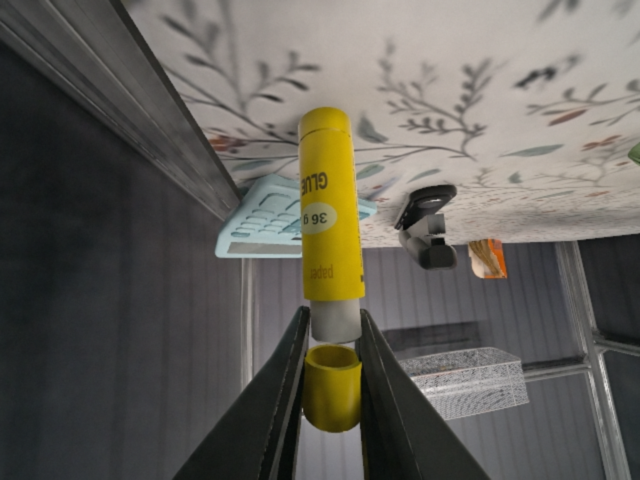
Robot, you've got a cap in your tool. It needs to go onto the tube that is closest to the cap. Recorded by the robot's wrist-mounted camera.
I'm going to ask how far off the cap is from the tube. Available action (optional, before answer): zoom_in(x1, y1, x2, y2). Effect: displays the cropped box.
zoom_in(270, 290, 410, 430)
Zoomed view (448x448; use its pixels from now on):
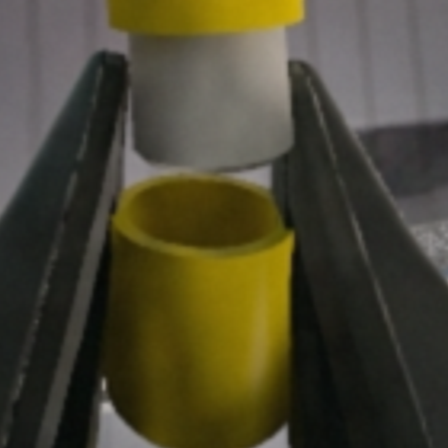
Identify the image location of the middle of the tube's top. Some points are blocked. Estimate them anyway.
(212, 148)
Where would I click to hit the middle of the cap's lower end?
(202, 210)
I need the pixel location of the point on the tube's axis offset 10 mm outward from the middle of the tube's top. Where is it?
(217, 236)
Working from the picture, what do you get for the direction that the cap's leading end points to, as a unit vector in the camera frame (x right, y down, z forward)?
[0.02, -0.99, 0.11]
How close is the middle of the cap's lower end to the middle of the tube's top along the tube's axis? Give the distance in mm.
11.8 mm
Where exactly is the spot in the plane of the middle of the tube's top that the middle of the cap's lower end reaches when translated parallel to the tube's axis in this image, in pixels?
(197, 120)
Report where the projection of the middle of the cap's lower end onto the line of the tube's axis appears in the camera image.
(218, 252)
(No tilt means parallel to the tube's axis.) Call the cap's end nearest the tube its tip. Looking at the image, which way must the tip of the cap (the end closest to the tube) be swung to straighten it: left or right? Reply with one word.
left
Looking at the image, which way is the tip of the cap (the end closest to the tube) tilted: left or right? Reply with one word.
right
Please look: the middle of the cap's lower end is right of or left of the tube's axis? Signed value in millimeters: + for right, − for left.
-1.8
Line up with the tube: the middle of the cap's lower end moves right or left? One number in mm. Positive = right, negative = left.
1.8
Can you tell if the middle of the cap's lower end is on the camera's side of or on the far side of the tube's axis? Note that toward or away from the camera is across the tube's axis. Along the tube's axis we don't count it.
Far side
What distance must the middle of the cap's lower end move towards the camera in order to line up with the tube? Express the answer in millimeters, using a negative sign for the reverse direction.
12.6
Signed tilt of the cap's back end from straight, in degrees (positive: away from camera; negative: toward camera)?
+2°
